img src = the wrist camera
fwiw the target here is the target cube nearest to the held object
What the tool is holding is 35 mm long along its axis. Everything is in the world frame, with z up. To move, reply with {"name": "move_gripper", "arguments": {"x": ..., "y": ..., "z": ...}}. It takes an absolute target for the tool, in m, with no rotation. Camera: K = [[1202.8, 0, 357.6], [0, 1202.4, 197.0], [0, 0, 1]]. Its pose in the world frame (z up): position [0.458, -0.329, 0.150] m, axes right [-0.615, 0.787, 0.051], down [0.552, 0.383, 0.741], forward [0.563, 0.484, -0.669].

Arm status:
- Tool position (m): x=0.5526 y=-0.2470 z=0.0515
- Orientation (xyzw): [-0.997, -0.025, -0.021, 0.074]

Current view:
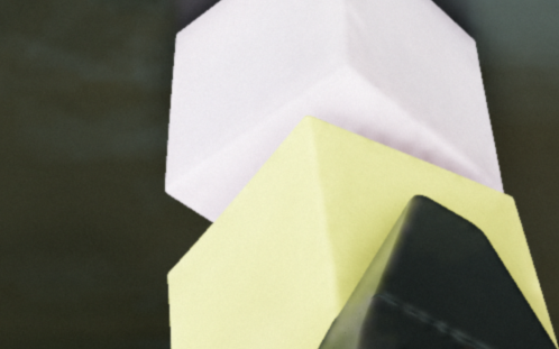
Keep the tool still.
{"name": "move_gripper", "arguments": {"x": 0.5526, "y": -0.2470, "z": 0.0515}}

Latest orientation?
[-0.997, -0.025, -0.021, 0.074]
